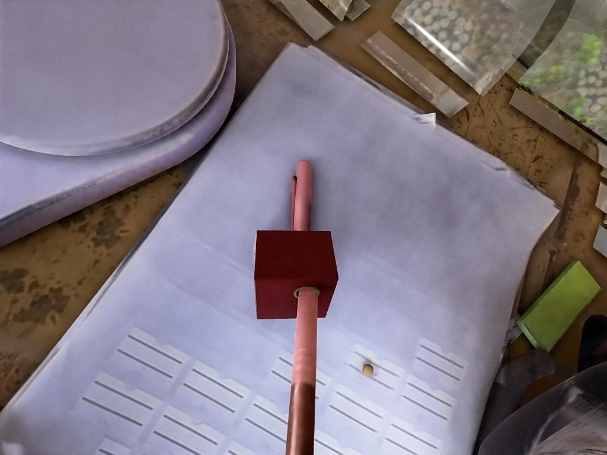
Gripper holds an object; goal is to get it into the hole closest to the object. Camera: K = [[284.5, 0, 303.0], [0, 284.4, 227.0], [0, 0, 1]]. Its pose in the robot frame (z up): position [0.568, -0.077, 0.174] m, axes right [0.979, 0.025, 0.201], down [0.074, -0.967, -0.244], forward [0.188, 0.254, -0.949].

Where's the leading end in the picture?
(308,290)

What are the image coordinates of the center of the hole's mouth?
(306,293)

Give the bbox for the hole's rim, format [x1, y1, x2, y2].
[296, 287, 317, 298]

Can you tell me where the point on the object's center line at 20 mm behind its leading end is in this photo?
(305,346)

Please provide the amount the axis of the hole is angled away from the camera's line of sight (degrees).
61

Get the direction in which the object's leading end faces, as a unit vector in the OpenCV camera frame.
[0.06, -0.71, 0.71]

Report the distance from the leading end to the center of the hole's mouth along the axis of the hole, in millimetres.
1

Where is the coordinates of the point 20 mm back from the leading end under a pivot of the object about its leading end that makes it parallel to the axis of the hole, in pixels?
(313,347)

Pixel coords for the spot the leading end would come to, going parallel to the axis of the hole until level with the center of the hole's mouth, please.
(308,287)

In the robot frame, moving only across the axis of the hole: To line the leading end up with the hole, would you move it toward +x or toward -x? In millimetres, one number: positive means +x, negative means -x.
0

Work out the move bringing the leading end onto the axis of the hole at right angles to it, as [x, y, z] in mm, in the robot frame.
[0.4, -2.1, -3.9]

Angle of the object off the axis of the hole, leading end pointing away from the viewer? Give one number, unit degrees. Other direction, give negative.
3

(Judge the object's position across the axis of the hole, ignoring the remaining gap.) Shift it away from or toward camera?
Away

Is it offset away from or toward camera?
Toward

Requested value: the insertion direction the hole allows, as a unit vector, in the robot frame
[0.00, 0.88, -0.47]

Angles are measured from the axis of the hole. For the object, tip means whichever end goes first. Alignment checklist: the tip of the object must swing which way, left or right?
left

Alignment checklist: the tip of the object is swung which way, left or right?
right

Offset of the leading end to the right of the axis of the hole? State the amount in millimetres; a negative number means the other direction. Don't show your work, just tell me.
1

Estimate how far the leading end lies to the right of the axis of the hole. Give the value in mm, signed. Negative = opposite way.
1

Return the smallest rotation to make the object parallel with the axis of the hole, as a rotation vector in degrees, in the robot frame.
[1, 4, 7]
